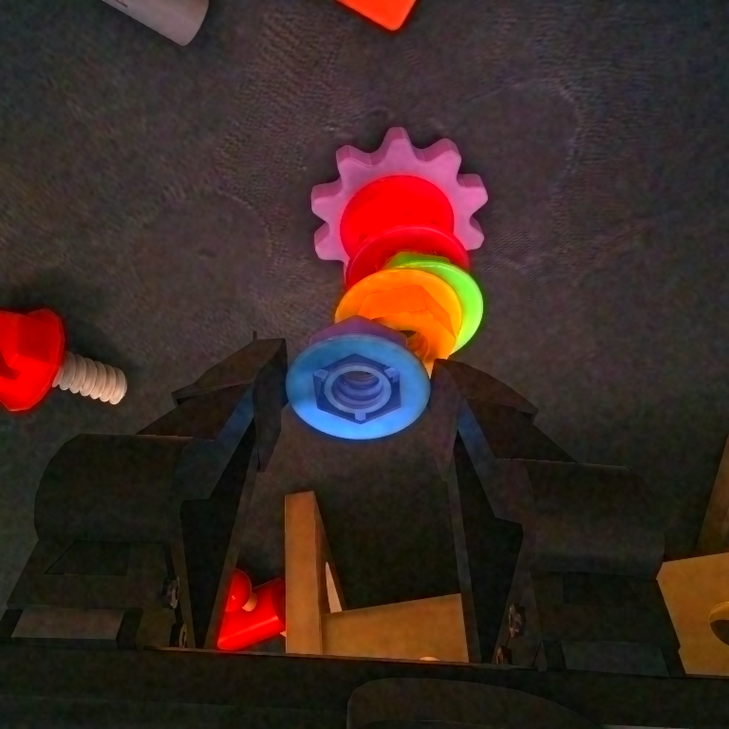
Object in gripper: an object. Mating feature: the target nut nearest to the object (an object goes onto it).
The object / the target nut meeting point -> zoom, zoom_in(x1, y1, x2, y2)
zoom_in(210, 230, 550, 570)
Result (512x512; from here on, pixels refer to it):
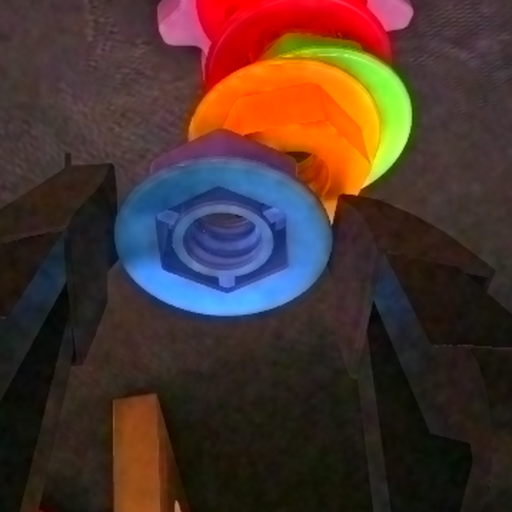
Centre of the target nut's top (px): [293, 182]
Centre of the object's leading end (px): [225, 191]
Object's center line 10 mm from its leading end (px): [223, 232]
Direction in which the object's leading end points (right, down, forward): [0.03, -0.67, 0.74]
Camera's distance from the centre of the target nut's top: 18.8 cm
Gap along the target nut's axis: 1.5 mm

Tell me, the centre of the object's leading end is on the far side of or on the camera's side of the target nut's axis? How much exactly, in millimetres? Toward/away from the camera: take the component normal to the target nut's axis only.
1.8 mm to the camera's side

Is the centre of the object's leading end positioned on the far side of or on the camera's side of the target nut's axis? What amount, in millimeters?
1.8 mm to the camera's side

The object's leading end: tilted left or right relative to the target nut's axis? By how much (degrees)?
6.8 deg right

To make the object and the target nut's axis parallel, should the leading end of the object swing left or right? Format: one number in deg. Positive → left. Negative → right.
6.8

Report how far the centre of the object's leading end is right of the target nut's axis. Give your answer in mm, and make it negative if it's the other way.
-11.4

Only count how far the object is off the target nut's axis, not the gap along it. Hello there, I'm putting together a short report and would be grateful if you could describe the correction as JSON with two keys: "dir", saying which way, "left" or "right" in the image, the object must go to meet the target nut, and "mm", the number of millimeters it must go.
{"dir": "right", "mm": 11.4}
